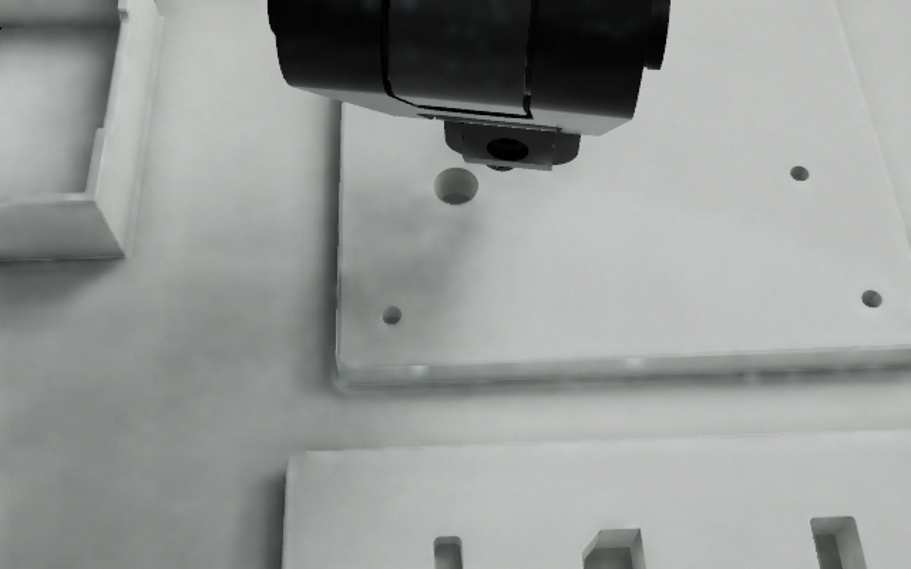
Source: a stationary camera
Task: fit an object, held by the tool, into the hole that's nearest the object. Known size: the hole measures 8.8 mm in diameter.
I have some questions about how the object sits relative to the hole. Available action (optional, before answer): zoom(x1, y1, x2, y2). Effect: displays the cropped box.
zoom(350, 30, 590, 270)
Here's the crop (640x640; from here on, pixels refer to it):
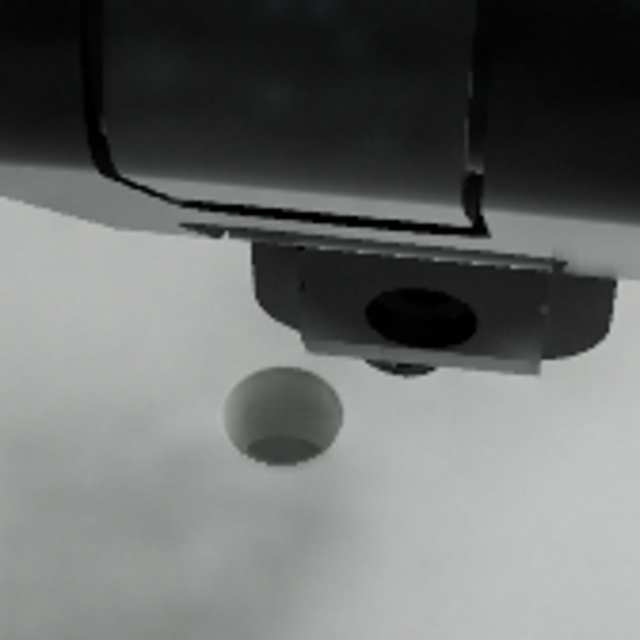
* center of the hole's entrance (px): [282, 414]
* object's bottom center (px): [403, 330]
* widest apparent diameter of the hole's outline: 119 px
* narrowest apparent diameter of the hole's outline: 96 px
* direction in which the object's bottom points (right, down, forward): [-0.11, 0.39, 0.91]
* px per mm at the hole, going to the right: 13.3
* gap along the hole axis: 12.2 mm
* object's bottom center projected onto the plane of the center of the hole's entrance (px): [397, 430]
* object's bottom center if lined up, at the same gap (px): [282, 314]

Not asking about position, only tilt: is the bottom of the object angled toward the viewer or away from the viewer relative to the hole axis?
away

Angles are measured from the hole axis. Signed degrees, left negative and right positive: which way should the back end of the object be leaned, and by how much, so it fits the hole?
-6°

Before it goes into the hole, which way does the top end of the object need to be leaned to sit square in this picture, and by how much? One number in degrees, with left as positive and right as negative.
6°

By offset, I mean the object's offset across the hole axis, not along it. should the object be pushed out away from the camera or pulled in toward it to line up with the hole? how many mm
pushed out away from the camera, 1.1 mm

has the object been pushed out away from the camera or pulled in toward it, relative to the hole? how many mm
pulled in toward the camera, 1.1 mm
